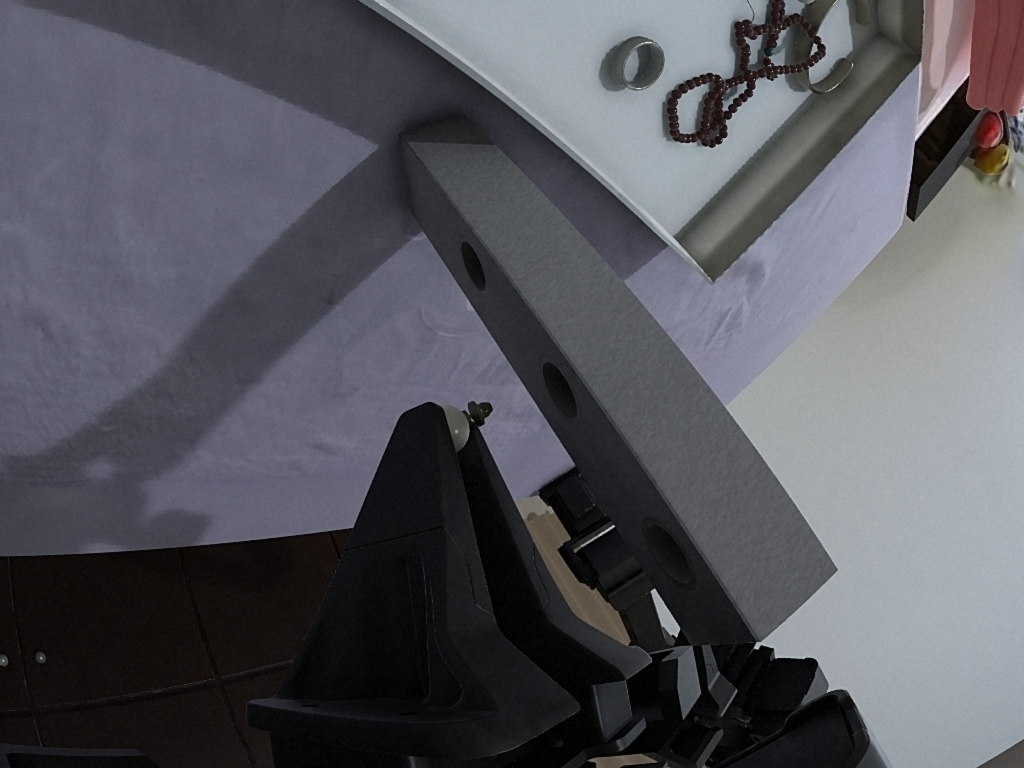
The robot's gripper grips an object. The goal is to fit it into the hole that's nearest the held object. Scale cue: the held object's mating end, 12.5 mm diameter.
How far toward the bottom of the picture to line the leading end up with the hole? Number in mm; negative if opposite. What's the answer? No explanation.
4.1
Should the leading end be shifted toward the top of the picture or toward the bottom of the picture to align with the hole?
Down
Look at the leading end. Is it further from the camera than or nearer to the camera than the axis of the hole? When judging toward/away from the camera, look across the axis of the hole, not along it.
Further
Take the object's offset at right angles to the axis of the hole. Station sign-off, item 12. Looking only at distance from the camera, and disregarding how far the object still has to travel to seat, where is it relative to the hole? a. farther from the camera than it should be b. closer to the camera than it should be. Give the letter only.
a
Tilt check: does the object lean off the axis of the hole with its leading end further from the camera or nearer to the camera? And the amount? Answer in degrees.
8 degrees further
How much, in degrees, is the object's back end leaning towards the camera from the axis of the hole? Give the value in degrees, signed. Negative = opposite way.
8
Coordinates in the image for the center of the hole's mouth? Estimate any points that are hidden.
[559, 391]
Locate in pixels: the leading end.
[491, 406]
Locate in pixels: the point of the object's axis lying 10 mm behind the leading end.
[457, 423]
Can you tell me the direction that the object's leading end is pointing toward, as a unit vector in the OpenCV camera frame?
[0.83, -0.40, 0.38]
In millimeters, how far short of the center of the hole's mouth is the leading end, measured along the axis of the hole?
13.3 mm
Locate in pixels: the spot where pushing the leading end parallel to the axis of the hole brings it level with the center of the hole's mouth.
[535, 384]
